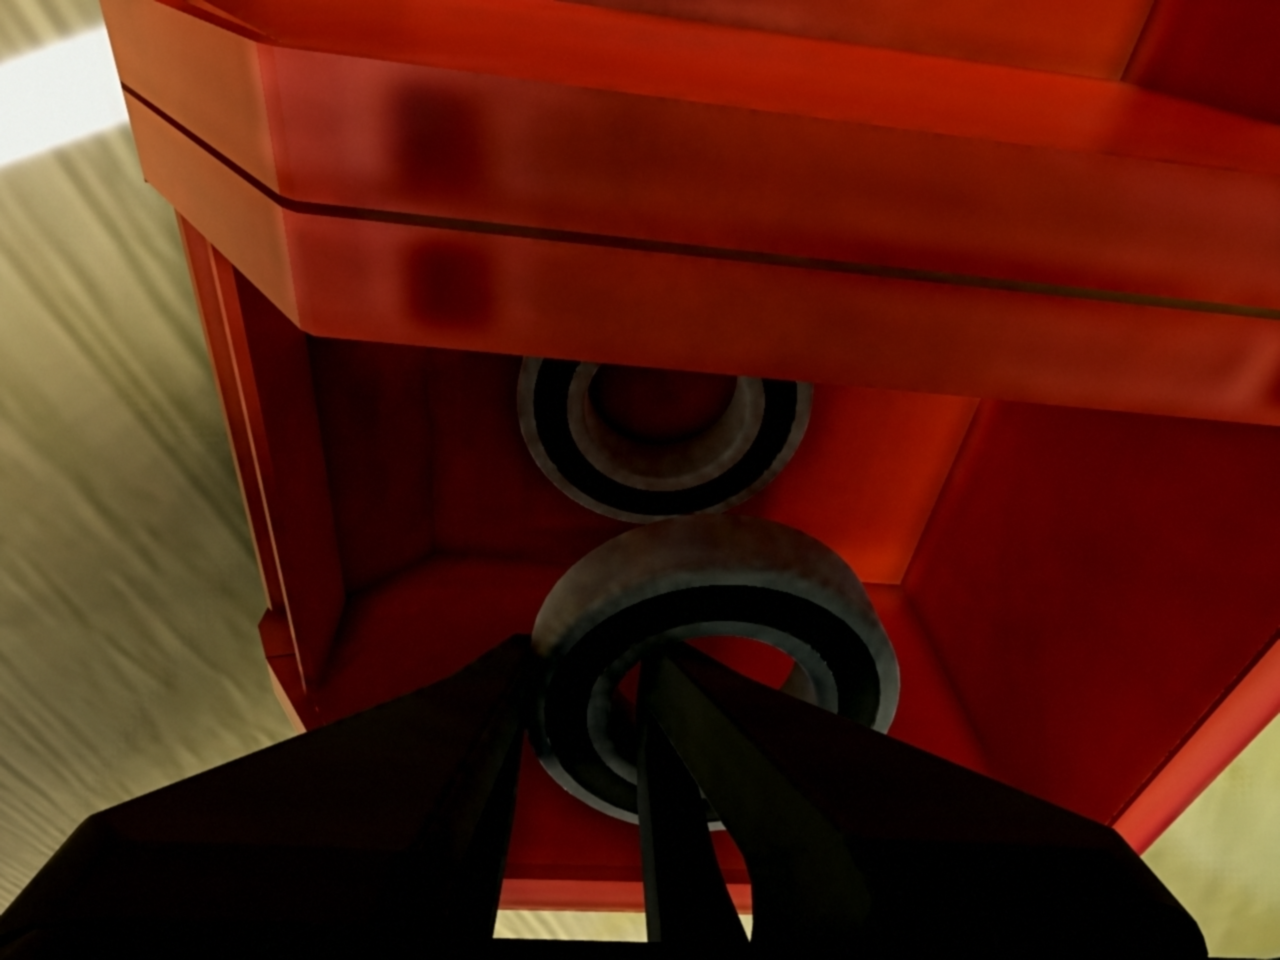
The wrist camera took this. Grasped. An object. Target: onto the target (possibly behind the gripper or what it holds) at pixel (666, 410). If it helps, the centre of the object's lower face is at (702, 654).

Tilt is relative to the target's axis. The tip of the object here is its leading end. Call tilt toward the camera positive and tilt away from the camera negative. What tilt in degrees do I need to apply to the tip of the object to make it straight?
+4.6°
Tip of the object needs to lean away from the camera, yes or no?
No
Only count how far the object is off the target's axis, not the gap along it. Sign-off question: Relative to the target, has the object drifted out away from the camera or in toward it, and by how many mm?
Out away from the camera, 23.9 mm
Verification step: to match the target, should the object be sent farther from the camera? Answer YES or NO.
NO
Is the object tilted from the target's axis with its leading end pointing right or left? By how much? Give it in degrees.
left, 0.8 degrees
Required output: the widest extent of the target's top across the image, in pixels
301 px
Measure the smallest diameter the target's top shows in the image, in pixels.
259 px
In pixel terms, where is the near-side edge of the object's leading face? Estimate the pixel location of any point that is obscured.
(682, 512)
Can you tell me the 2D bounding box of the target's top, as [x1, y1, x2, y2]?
[515, 263, 815, 527]
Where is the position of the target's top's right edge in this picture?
(816, 389)
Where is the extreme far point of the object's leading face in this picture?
(718, 765)
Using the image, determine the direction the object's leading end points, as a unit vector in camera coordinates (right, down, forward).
[-0.04, -0.50, 0.86]
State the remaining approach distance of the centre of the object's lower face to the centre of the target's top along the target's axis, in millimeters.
37.7 mm
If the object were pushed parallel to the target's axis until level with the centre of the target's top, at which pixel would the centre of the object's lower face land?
(682, 512)
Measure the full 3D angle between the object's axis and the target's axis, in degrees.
4.7 degrees
